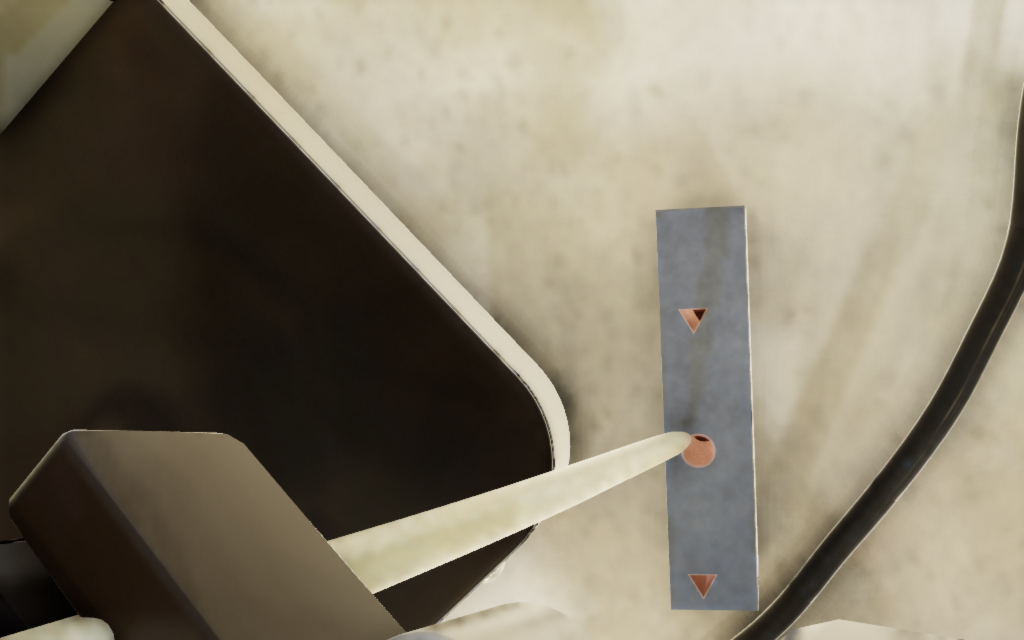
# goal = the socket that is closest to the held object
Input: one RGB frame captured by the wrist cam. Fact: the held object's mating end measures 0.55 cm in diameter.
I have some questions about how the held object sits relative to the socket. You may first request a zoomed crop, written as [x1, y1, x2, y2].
[640, 390, 750, 500]
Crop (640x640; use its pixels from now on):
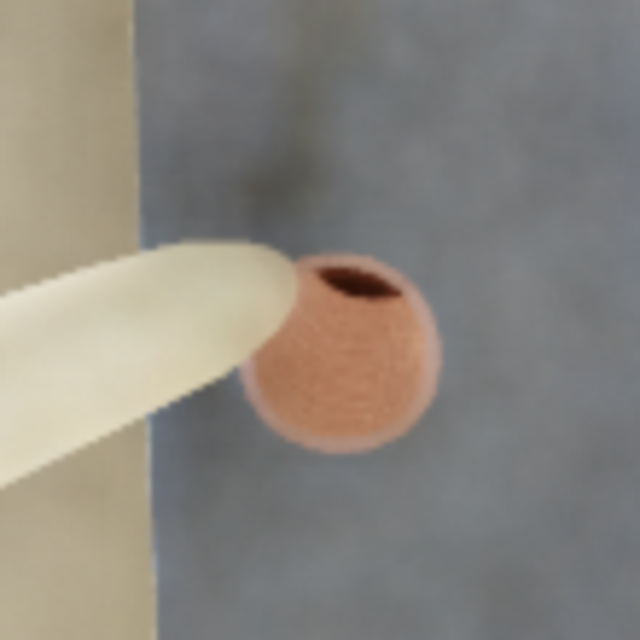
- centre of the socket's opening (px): (338,353)
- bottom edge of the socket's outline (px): (337,440)
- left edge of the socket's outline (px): (249,350)
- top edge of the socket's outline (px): (339,266)
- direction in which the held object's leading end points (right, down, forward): [0.33, 0.02, 0.94]
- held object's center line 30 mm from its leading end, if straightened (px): (220,418)
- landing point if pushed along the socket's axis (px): (270,278)
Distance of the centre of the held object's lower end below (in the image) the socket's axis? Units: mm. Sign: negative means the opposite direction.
-2.9
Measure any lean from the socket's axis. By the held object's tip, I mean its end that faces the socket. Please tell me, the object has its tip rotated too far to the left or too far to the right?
Too far to the right.
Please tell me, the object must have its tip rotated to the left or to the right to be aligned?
To the left.
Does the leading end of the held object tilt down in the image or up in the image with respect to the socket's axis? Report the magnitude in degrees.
down, 5°
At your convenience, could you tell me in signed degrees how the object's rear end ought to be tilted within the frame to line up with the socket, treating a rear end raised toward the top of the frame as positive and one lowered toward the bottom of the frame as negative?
-5°
